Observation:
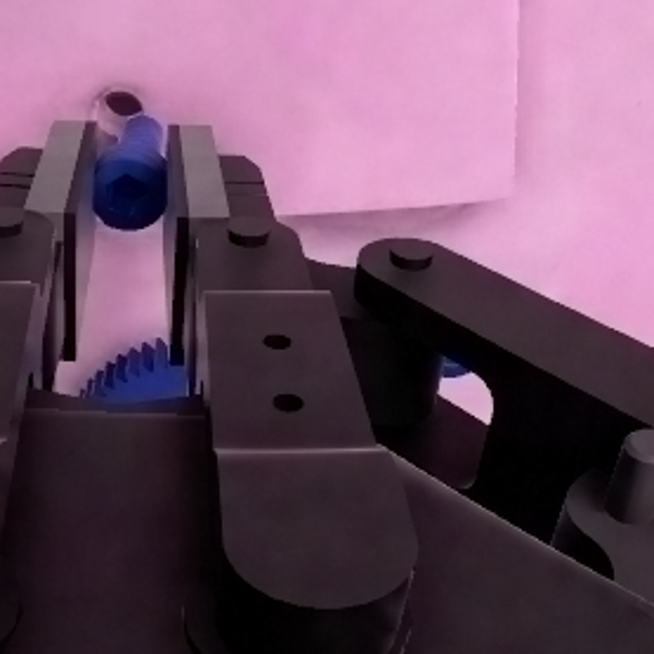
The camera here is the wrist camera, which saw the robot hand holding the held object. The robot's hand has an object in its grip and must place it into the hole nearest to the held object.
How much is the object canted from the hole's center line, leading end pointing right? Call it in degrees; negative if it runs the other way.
0.0
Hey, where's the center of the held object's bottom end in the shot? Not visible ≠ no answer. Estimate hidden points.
(142, 135)
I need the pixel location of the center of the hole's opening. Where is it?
(119, 114)
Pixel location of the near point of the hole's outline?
(125, 92)
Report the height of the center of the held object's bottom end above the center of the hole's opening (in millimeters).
5.3
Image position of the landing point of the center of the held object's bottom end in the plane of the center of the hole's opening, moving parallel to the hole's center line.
(144, 126)
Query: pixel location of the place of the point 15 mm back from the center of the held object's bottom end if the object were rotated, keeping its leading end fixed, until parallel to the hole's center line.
(136, 163)
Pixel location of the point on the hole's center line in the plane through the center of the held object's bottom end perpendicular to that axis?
(117, 122)
